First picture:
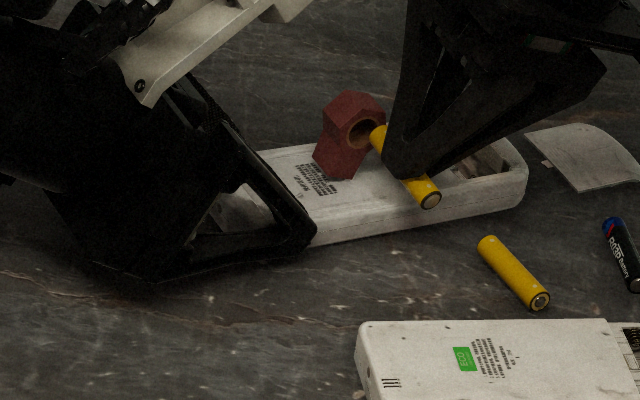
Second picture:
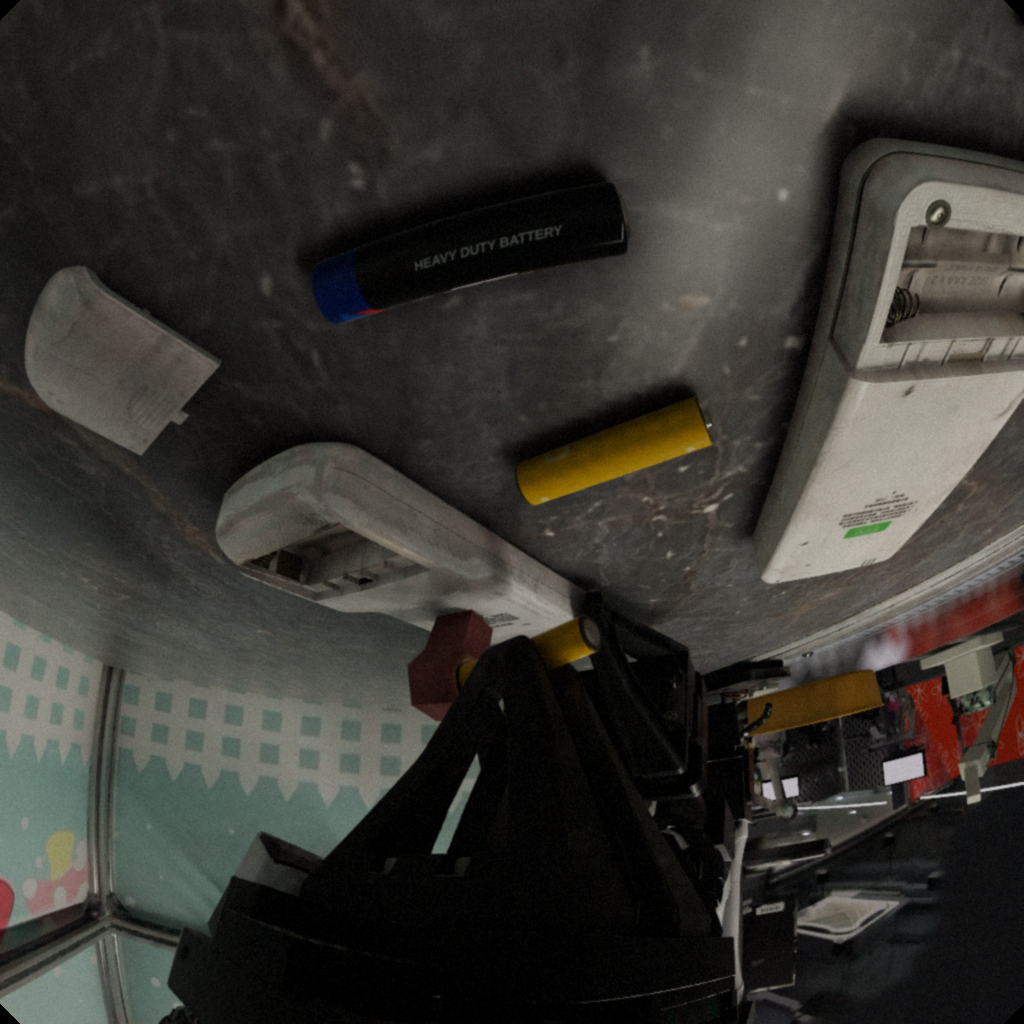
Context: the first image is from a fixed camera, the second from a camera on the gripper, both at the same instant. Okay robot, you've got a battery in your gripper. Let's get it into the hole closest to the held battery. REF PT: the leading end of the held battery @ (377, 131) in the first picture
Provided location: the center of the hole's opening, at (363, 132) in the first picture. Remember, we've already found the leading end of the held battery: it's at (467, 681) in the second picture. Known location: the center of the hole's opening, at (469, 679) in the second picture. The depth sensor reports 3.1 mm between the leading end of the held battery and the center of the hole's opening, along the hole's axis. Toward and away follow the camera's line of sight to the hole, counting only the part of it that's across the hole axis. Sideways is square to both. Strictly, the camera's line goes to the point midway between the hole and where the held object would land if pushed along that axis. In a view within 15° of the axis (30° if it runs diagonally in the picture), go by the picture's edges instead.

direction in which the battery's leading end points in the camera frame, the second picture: [-0.78, 0.46, 0.43]
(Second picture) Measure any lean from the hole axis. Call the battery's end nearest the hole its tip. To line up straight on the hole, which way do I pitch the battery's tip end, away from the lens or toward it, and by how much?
Toward the lens, 3°
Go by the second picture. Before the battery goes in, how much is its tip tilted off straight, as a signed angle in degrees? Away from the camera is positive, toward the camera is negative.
+3°
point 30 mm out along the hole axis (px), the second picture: (555, 668)
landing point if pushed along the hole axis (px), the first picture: (373, 127)
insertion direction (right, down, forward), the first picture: [-0.46, -0.55, 0.70]
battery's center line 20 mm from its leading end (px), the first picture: (402, 163)
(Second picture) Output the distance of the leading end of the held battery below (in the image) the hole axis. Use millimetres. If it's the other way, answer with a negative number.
0.5
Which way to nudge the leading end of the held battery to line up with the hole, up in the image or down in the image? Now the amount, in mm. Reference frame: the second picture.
0.5 mm up
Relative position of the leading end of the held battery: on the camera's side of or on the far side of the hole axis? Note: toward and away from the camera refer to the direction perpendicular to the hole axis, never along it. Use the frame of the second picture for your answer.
camera's side
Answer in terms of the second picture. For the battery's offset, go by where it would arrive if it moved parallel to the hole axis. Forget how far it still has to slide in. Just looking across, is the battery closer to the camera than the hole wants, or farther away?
closer
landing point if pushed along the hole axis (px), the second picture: (459, 682)
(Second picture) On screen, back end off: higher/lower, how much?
Higher, 11°
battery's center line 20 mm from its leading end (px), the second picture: (520, 661)
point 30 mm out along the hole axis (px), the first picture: (397, 171)
